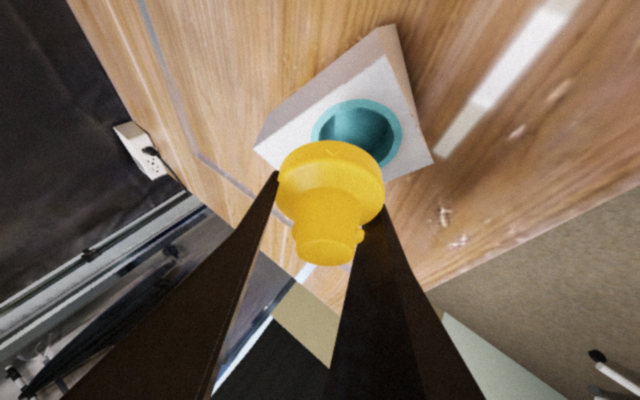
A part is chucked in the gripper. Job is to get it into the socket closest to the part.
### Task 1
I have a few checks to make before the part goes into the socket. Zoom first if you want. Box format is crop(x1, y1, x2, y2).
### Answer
crop(110, 30, 440, 360)
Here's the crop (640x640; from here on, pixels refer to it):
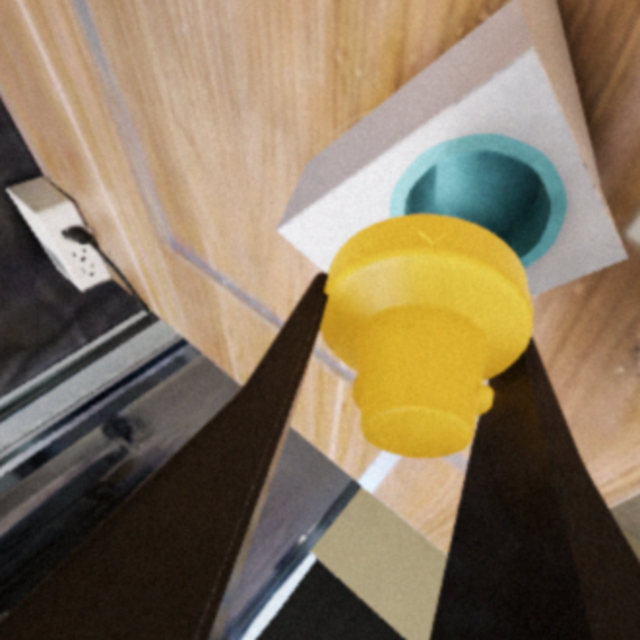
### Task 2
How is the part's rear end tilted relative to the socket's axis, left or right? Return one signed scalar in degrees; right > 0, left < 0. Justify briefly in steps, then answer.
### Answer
Leading end at (425, 297)
30 mm back along its center line: (416, 433)
If it were straight, that would be at (415, 433)
The difference has a component of 1.0 px right
At about 6.28 px/mm, that's 1.0 / 6.28 = 0.2 mm
Its rear end leans asin(0.2 / 30) = 0° that way
So: 0
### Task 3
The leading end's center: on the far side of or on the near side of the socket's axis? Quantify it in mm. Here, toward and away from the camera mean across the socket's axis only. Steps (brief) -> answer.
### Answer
Leading end at (425, 297), socket at (474, 220)
Gap along the axis ≈ 43.8 mm
Pushed straight in, it lands at (434, 181)
Its miss has a component of 39.4 px to the near side
Scale that way ≈ 3.1 px/mm
Offset = 39.4 / 3.1 = 12.7 mm
So: Near side, 12.7 mm
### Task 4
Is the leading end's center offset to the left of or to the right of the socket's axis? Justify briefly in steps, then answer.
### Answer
Leading end at (425, 297), socket at (474, 220)
Gap along the axis ≈ 43.8 mm
Pushed straight in, it lands at (434, 181)
Its miss has a component of 41.3 px left
Scale that way ≈ 3.57 px/mm
Offset = 41.3 / 3.57 = 11.6 mm
So: Left
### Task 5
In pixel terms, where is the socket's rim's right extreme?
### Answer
(549, 219)
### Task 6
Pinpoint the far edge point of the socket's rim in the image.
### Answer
(471, 274)
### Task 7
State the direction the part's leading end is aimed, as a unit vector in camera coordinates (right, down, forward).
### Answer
[0.08, -0.77, 0.64]
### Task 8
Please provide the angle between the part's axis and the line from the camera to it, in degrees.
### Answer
46°
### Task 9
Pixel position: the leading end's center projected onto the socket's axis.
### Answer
(479, 337)
